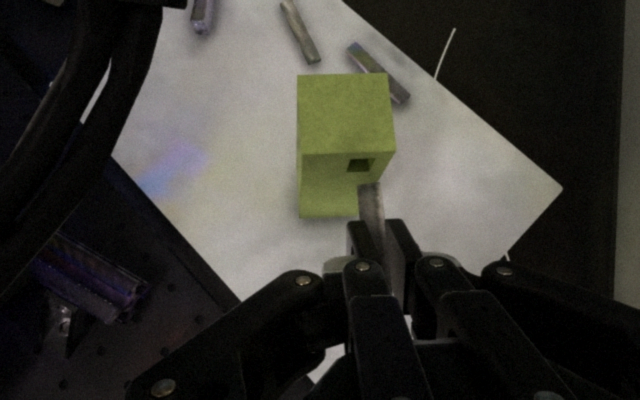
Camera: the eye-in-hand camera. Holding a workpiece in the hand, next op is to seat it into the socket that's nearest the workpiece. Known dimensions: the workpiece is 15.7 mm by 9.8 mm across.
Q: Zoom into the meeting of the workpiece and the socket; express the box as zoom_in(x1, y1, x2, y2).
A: zoom_in(300, 120, 460, 280)
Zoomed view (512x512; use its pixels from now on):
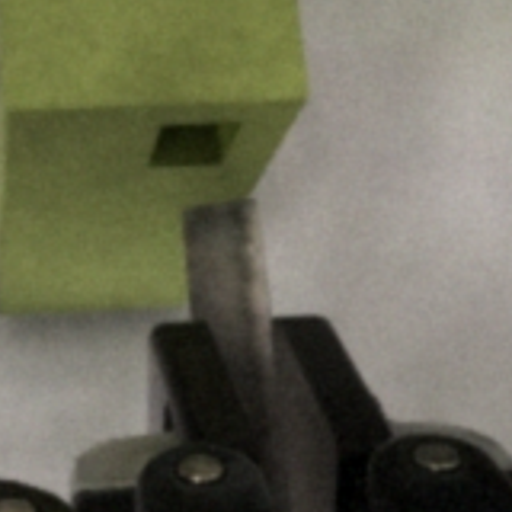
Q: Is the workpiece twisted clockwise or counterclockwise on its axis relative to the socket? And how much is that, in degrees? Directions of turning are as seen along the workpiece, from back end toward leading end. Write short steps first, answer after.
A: Across its leading end, its midline runs from [187, 225] to [259, 216]
Matched to the socket, that would run from [187, 222] to [259, 220]
So it's rolled about 15° counterclockwise
Final answer: counterclockwise, 15°
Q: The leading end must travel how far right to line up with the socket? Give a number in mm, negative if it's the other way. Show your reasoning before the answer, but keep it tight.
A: Leading end at [223, 221], socket at [193, 145]
Gap along the axis ≈ 10.0 mm
Pushed straight in, it lands at [216, 151]
Its miss has a component of 22.1 px right
Scale that way ≈ 7.41 px/mm
Offset = 22.1 / 7.41 = 3.0 mm
Final answer: -3.0
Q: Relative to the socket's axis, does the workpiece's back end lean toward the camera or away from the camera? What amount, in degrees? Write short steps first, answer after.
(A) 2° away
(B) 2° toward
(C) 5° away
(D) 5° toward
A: If it were straight, the workpiece would be seen about 73° from end-on
It's seen about 68° from end-on
Its back end leans 73 - 68 = 5° toward the camera, so its leading end points away from the camera
Final answer: D
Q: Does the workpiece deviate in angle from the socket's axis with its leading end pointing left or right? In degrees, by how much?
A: 0°
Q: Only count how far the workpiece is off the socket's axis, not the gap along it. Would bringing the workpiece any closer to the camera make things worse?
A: No
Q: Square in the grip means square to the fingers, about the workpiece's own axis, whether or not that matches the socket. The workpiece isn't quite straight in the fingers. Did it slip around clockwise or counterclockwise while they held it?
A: It slipped around counterclockwise, 13 degrees.
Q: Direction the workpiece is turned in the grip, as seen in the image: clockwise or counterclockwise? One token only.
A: counterclockwise
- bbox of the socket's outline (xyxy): [146, 121, 243, 168]
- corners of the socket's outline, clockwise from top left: [161, 124], [243, 121], [222, 165], [146, 168]
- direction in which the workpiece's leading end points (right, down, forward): [-0.05, -0.93, 0.35]
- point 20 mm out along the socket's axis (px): [207, 289]
